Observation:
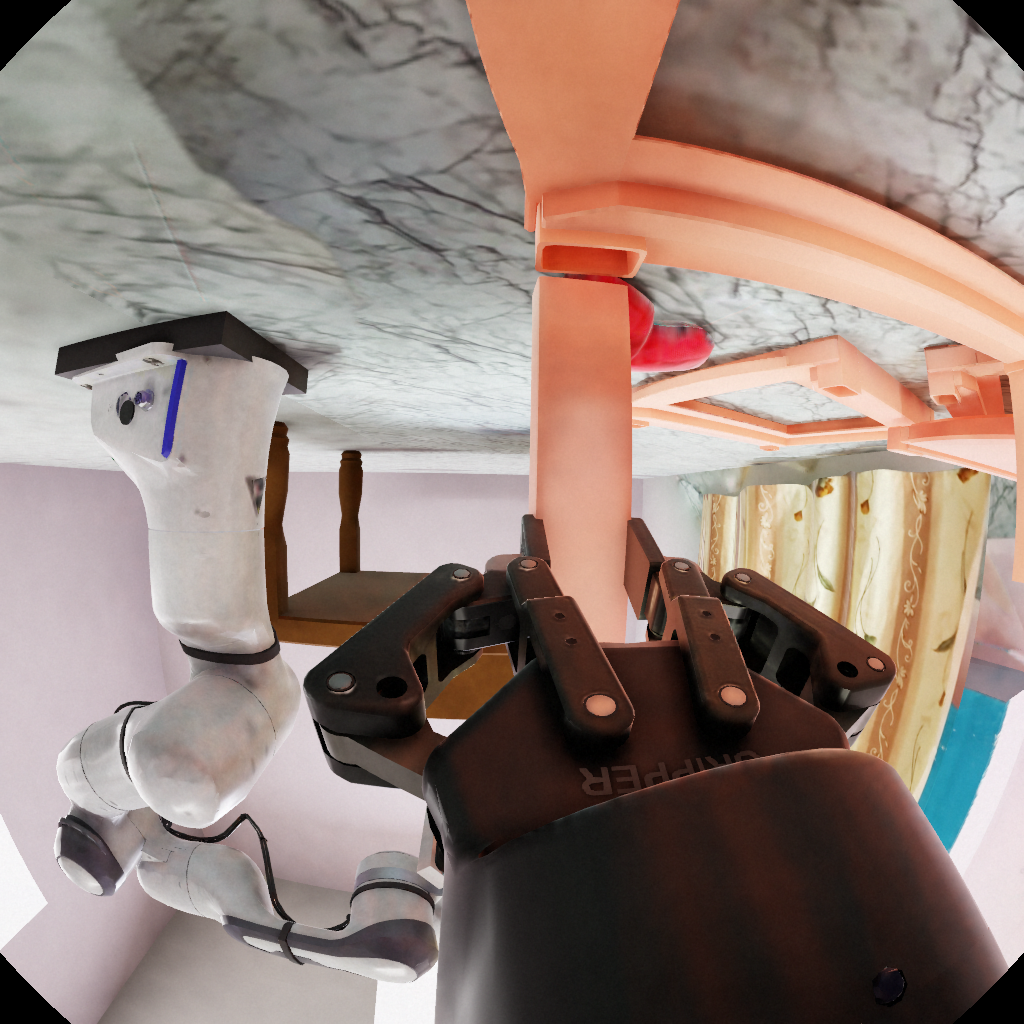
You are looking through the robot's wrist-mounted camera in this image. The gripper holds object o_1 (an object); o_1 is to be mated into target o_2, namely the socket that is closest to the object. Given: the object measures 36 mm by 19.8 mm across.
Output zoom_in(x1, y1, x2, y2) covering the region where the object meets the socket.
zoom_in(380, 110, 830, 560)
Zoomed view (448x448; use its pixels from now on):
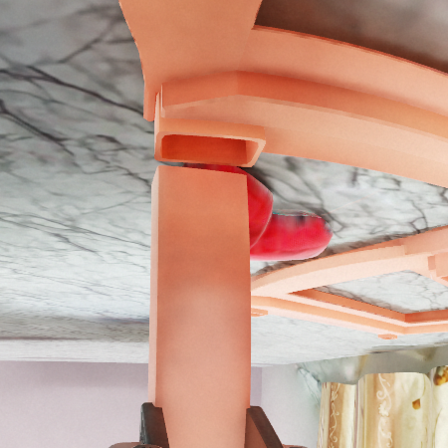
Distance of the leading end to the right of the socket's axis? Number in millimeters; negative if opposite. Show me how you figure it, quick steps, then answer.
Leading end at (198, 180), socket at (208, 149)
Gap along the axis ≈ 6.7 mm
Pushed straight in, it lands at (197, 166)
Its miss has a component of 11.1 px left
Scale that way ≈ 2.52 px/mm
Offset = 11.1 / 2.52 = 4.4 mm
Final answer: -4.4
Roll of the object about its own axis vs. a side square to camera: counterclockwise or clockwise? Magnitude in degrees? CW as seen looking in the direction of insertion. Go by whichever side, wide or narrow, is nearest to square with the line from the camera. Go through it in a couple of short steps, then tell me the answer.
Across its leading end, its midline runs from (154, 176) to (240, 185)
Square to the camera, that would run from (154, 180) to (242, 180)
So it's rolled about 13° clockwise
Final answer: 13° clockwise
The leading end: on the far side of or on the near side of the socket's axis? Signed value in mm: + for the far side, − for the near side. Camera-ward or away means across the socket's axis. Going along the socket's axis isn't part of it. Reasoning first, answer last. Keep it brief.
Leading end at (198, 180), socket at (208, 149)
Gap along the axis ≈ 6.7 mm
Pushed straight in, it lands at (197, 166)
Its miss has a component of 16.4 px to the far side
Scale that way ≈ 1.16 px/mm
Offset = 16.4 / 1.16 = 14.1 mm
Final answer: 14.1
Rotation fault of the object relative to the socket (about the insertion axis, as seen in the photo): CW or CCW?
CW
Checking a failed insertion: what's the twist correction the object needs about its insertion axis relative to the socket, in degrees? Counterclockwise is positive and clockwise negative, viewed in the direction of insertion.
5°
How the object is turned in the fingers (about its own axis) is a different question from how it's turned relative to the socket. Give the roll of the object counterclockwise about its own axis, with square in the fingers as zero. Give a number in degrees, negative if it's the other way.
-3
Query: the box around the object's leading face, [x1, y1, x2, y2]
[151, 165, 247, 194]
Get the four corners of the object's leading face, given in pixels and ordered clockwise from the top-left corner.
(157, 165), (247, 175), (233, 194), (151, 186)
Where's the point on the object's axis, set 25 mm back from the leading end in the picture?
(199, 236)
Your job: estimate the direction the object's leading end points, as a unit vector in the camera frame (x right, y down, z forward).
[0.02, -1.00, -0.01]
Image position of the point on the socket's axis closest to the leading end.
(208, 164)
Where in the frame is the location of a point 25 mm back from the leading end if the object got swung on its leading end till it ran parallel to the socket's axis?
(199, 236)
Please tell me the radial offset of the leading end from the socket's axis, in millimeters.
14.8
